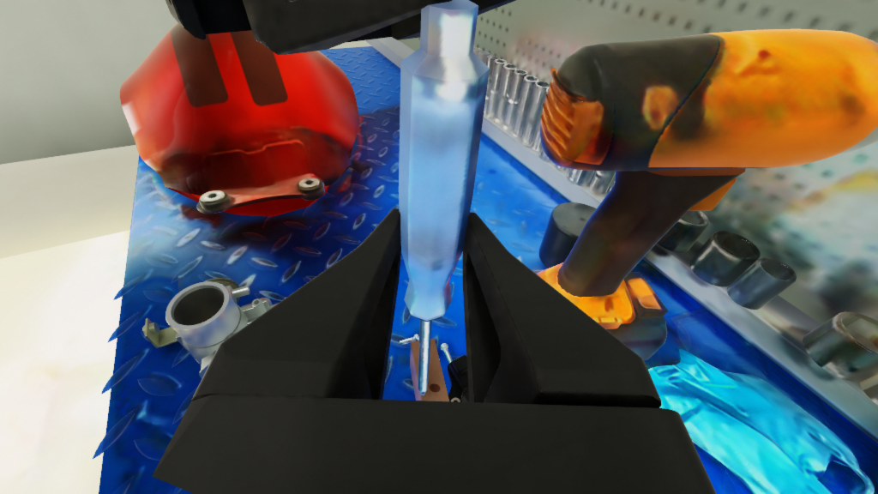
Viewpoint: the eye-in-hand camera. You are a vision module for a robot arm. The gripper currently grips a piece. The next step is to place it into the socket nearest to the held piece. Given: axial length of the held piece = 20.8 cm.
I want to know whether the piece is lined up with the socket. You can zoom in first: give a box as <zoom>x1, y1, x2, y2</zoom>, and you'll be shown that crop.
<zoom>380, 350, 480, 450</zoom>
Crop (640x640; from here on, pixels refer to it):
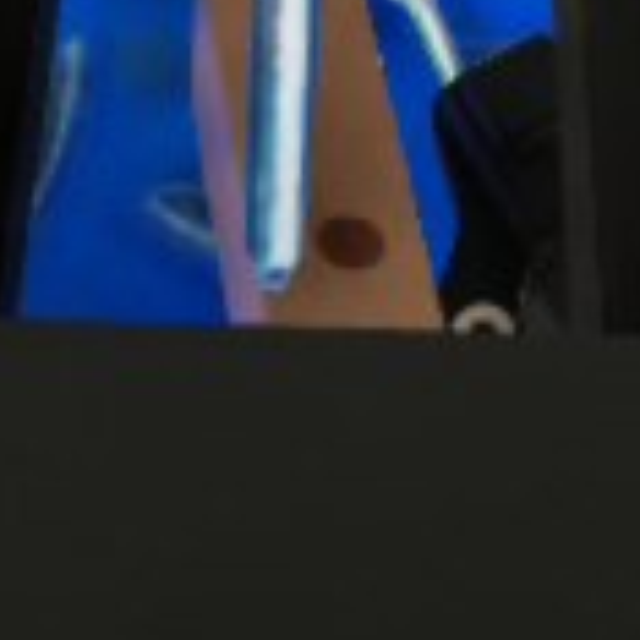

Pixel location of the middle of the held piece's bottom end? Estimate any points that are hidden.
(272, 281)

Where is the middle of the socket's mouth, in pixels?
(350, 242)

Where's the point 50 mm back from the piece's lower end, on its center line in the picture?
(290, 40)

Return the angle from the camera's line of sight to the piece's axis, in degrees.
22 degrees

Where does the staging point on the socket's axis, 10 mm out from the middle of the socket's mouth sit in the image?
(357, 200)

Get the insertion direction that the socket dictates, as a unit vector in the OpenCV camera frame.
[-0.07, 0.71, 0.70]

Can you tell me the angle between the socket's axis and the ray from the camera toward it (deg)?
23 degrees

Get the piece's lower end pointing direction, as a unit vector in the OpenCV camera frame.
[-0.06, 0.71, 0.70]

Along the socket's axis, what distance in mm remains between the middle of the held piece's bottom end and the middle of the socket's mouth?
0.1 mm

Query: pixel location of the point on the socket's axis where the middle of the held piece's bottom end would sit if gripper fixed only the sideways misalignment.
(350, 242)

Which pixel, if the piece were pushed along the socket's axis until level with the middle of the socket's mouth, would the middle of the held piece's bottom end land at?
(272, 281)

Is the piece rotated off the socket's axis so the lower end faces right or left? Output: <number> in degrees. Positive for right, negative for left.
0

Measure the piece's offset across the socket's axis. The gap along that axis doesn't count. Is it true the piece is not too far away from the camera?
Yes

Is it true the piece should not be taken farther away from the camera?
No
